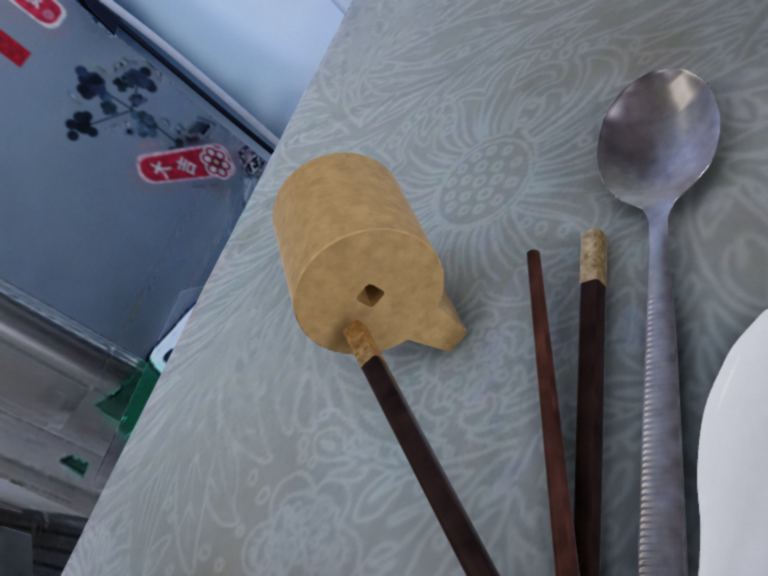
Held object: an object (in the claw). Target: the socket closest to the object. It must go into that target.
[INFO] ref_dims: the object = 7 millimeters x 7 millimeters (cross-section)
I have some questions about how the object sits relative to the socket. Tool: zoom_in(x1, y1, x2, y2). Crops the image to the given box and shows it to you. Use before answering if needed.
zoom_in(280, 260, 450, 430)
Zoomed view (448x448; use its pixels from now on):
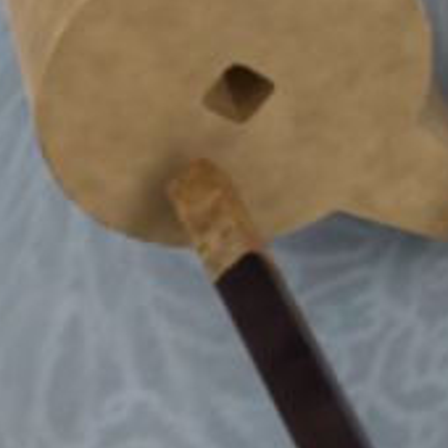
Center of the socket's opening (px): (238, 94)
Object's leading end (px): (197, 182)
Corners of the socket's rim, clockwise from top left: (234, 60), (279, 85), (242, 127), (197, 103)
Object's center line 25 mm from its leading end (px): (256, 295)
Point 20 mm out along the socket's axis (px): (275, 190)
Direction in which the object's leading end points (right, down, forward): [-0.31, -0.49, 0.82]
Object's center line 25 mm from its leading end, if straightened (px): (241, 312)
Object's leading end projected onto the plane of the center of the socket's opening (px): (186, 151)
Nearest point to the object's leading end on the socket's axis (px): (250, 124)

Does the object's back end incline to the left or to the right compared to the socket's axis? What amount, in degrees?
Right, 5 degrees

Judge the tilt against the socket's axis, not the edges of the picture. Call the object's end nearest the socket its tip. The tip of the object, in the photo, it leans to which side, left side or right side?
left

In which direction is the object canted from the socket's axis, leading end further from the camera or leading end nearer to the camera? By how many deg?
Further, 4 degrees

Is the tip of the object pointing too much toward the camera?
No

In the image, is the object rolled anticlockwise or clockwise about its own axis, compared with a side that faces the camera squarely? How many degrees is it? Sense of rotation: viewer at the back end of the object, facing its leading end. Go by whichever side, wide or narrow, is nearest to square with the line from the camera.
Anticlockwise, 18 degrees

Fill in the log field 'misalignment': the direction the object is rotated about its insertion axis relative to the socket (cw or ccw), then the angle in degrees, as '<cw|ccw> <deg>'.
cw 12

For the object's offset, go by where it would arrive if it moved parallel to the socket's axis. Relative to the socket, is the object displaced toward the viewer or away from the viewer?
Away from the viewer

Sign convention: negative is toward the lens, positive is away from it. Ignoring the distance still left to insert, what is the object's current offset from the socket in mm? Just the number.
6.0
